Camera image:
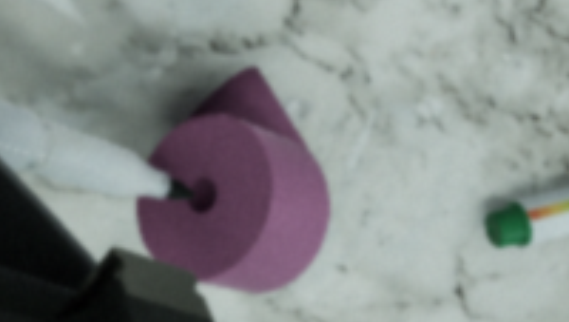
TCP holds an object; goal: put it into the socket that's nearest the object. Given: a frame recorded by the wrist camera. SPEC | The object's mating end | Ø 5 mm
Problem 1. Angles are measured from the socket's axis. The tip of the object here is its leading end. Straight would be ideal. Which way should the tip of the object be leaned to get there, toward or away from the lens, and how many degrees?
Away from the lens, 14°
